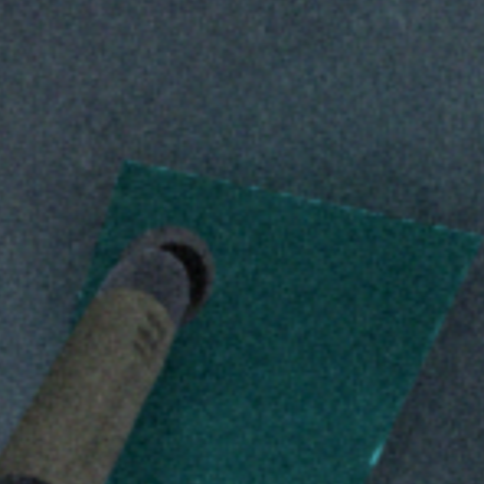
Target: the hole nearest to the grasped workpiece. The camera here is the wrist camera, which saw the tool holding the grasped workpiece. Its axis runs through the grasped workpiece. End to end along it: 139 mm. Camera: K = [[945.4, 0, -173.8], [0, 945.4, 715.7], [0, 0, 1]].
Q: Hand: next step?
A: Swing the grasped workpiece's tail end 9° right and 28° up in the image, pivoting on its leading end. Move the grasped workpiece 1 mm right. Then guide it straight in.
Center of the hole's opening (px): (161, 281)
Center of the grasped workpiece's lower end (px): (151, 283)
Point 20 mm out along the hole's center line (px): (154, 277)
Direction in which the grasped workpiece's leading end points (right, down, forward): [0.44, -0.73, 0.52]
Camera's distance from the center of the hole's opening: 13.7 cm
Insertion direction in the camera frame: [0.34, -0.38, 0.86]
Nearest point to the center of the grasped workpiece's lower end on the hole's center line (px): (157, 279)
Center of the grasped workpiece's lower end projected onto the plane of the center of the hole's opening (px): (156, 284)
